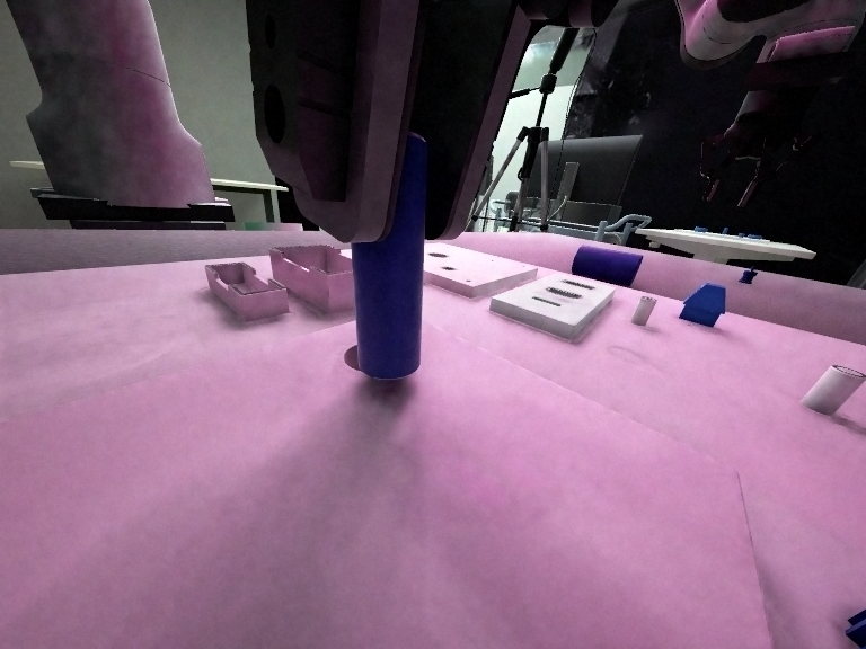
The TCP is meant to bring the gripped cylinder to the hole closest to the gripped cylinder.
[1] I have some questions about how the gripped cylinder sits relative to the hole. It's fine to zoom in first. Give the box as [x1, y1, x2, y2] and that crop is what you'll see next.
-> [210, 160, 520, 470]
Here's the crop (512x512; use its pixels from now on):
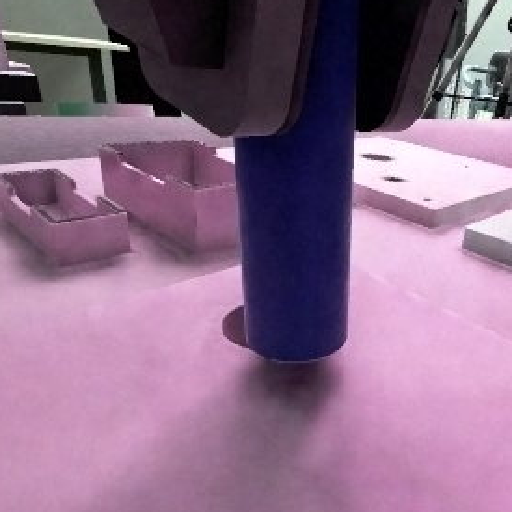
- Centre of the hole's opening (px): [269, 323]
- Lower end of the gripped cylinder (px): [297, 338]
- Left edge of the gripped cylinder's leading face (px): [246, 340]
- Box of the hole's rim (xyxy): [222, 300, 315, 349]
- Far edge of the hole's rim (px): [271, 300]
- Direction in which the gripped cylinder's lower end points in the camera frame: [-0.05, 0.93, 0.37]
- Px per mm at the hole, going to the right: 5.8
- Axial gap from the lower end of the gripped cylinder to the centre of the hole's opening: 4 mm
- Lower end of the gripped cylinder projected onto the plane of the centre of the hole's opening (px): [296, 359]
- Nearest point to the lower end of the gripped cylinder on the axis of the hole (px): [270, 303]
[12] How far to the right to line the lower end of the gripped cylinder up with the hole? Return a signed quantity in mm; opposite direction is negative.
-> -5
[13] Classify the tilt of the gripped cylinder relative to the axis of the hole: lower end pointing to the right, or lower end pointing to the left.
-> Right
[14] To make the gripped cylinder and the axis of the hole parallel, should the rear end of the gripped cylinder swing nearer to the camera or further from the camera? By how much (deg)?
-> 4 degrees nearer
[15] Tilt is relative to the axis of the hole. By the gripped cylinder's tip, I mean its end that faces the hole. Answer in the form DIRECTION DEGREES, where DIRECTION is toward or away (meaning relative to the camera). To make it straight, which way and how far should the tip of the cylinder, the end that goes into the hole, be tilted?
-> away 4
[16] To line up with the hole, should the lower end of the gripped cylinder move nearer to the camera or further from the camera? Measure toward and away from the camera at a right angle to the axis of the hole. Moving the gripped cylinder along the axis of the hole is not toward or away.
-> Further
